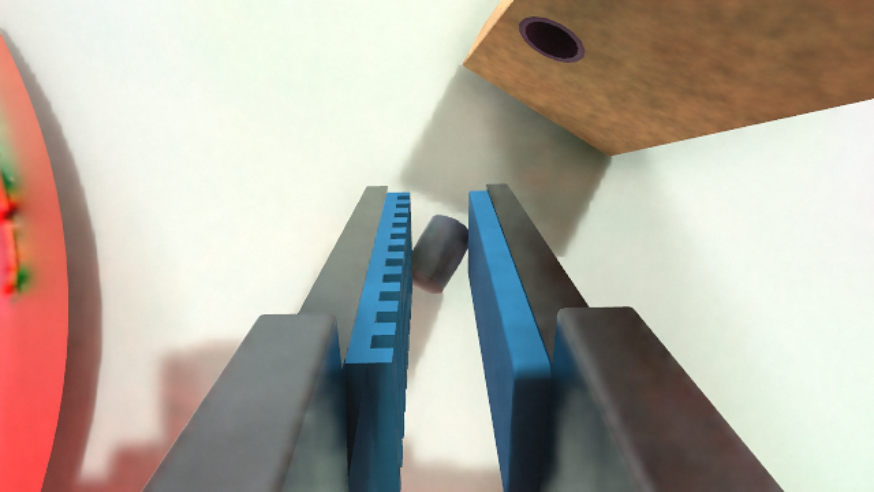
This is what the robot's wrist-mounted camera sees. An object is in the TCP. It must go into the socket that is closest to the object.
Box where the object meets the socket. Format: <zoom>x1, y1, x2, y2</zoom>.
<zoom>270, 0, 660, 390</zoom>
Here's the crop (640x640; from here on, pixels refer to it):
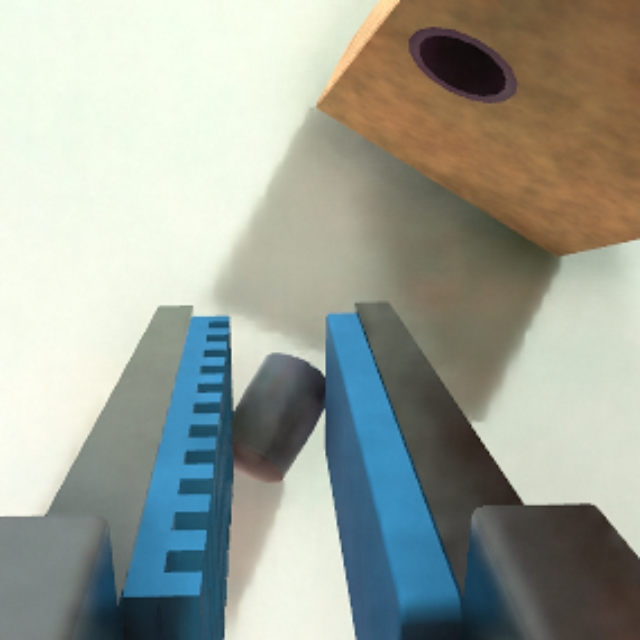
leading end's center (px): (300, 373)
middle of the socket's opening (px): (461, 67)
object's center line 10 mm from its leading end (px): (258, 447)
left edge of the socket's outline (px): (419, 44)
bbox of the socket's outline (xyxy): [419, 35, 506, 95]
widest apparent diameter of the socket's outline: 94 px
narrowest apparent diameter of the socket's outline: 46 px
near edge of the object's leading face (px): (309, 357)
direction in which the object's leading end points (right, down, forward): [0.46, -0.80, 0.39]
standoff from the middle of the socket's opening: 35.4 mm
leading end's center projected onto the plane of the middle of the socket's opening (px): (449, 91)

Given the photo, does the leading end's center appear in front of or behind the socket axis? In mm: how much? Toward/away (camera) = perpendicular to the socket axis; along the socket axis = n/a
behind, 6.2 mm

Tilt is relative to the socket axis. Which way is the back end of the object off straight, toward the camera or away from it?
Toward the camera, by 21°.

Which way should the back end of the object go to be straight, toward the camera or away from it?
Away from the camera, by 21°.
